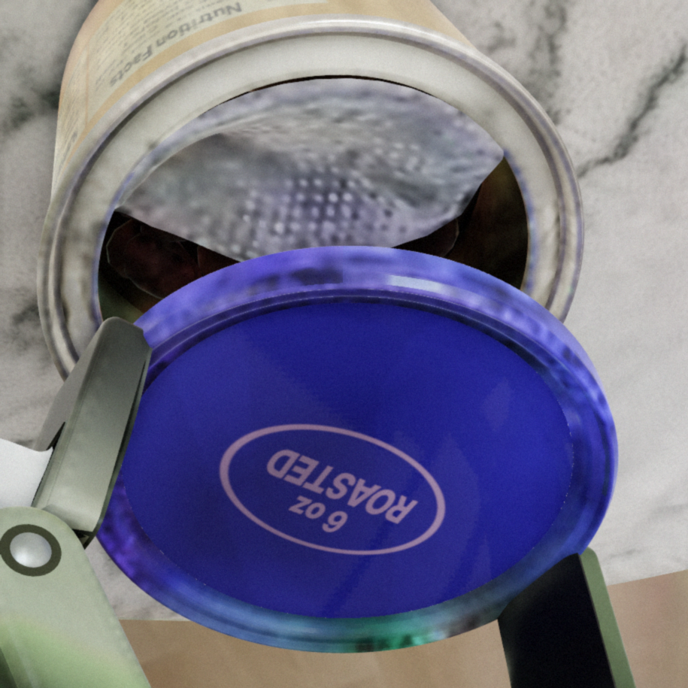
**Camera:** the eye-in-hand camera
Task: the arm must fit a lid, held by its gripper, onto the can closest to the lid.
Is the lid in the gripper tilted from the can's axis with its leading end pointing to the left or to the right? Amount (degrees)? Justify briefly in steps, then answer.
Leading end at (350, 469)
10 mm back along its center line: (350, 515)
If it were straight, that would be at (363, 513)
The difference has a component of 12.8 px to the left
At about 6.34 px/mm, that's 12.8 / 6.34 = 2.0 mm
Its rear end leans asin(2.0 / 10) = 12° that way, so its leading end points to the right
=> Right, 12 deg
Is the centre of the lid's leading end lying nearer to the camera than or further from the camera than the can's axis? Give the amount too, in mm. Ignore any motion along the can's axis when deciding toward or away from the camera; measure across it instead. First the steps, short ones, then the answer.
Leading end at (350, 469), can at (330, 303)
Gap along the axis ≈ 10.8 mm
Pushed straight on, it lands at (336, 426)
Its miss has a component of 118.6 px further from the camera
Scale that way ≈ 4.6 px/mm
Offset = 118.6 / 4.6 = 25.8 mm
=> Further, 25.8 mm
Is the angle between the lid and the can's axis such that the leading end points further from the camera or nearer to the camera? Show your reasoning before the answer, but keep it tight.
If it were straight, the lid would be seen about 47° from end-on
It's seen about 45° from end-on
Its rear end leans 47 - 45 = 2° nearer to the camera, so its leading end points further from the camera
=> Further
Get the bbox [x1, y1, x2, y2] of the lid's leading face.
[82, 244, 610, 623]
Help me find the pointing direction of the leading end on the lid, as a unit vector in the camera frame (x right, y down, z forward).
[-0.04, -0.64, 0.77]
